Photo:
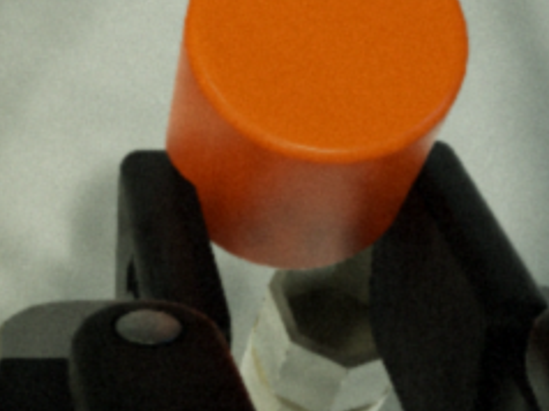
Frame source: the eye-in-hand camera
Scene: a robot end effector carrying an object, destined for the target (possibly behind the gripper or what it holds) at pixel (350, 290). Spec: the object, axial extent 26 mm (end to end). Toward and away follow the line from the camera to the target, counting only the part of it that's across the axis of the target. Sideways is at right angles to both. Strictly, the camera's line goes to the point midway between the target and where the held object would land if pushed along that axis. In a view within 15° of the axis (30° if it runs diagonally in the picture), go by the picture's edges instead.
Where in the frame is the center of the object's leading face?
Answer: [286, 159]
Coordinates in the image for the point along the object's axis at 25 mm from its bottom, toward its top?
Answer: [325, 37]
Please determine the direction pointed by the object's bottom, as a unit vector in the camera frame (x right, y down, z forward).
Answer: [0.01, 0.39, 0.92]
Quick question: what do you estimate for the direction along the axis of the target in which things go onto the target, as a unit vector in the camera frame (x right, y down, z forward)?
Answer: [0.04, 0.39, 0.92]
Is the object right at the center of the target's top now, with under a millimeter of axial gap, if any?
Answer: no
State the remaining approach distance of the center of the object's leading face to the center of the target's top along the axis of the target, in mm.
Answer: 35.9 mm
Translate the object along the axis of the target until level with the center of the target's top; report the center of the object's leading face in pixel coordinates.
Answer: [255, 284]
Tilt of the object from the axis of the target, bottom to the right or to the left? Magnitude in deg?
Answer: left, 2 degrees
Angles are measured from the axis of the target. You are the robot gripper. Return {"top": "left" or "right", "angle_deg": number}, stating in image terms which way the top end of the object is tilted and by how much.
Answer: {"top": "right", "angle_deg": 2}
